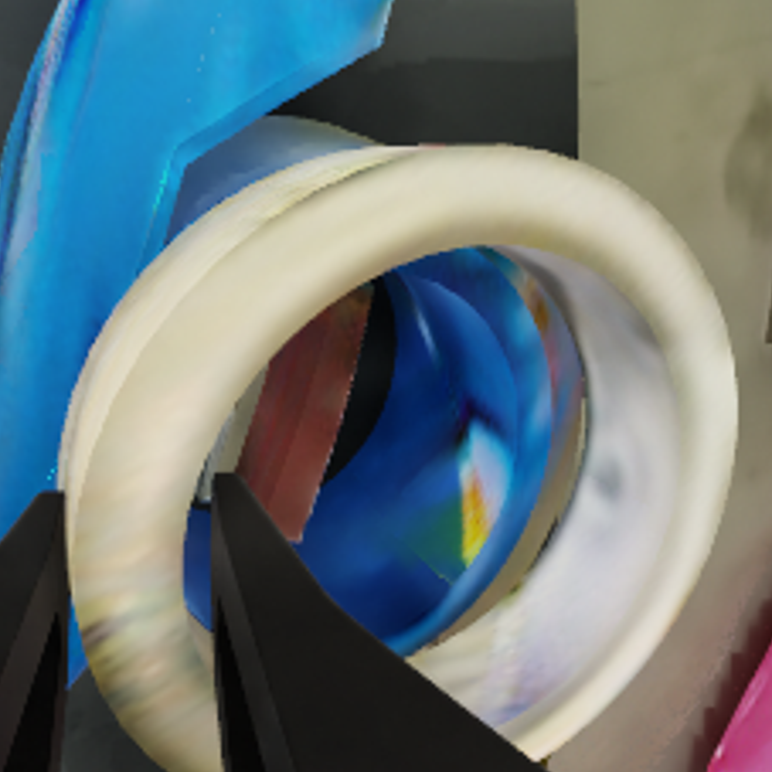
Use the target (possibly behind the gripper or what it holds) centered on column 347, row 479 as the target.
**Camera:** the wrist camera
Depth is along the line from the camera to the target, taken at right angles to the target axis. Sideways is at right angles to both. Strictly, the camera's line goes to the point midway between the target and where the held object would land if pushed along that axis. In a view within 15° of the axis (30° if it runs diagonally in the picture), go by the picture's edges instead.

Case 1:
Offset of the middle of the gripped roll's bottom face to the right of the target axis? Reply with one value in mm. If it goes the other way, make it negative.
6.2
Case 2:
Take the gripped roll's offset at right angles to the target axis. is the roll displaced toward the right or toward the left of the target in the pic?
toward the right
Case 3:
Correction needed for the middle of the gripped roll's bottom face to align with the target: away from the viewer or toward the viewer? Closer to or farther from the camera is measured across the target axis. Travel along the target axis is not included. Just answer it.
Away
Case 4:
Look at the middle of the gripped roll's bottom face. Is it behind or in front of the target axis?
In front
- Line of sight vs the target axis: 33°
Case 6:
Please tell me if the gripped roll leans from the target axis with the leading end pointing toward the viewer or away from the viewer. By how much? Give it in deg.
1° away
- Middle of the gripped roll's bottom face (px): [391, 466]
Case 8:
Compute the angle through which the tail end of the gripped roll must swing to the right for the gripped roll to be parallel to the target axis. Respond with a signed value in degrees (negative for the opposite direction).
-4
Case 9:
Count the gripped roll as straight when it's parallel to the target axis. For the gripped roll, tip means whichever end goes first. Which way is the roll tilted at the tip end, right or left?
Left
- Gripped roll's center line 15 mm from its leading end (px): [441, 500]
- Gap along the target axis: 16.4 mm
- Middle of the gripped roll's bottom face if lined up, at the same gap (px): [387, 521]
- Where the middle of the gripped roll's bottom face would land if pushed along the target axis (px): [349, 429]
